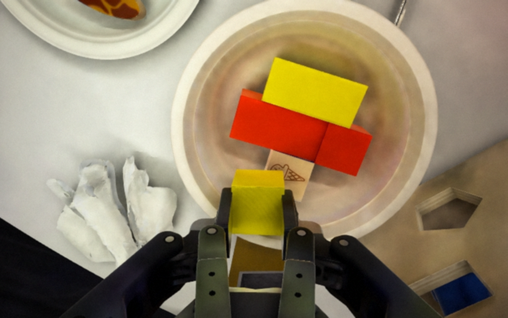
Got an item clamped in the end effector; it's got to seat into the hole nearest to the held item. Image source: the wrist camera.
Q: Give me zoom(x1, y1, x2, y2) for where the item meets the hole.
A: zoom(140, 128, 330, 318)
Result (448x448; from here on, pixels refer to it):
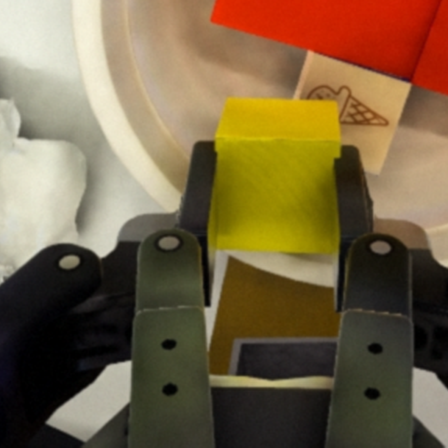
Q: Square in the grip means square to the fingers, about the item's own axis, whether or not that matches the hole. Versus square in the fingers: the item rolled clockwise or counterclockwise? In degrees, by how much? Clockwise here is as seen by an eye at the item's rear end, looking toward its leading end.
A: 2° clockwise
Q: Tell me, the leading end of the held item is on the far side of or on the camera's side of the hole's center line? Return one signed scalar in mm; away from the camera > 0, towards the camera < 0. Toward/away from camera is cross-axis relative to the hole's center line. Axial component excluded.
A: 4.1
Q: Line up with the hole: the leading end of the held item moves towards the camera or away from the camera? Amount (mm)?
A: 4.1 mm towards
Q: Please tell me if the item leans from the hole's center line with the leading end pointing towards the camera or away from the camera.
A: Towards
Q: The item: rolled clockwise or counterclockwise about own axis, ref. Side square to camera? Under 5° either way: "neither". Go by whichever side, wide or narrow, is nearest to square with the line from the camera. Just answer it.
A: neither
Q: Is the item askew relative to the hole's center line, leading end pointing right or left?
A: Left
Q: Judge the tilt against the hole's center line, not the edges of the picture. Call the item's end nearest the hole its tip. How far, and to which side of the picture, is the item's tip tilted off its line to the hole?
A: 5° to the left
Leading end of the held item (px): (277, 224)
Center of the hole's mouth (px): (291, 380)
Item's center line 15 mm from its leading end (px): (278, 171)
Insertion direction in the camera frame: [0.07, 0.93, 0.35]
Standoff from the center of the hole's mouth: 47.9 mm
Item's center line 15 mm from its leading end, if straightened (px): (273, 173)
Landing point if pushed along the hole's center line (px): (289, 370)
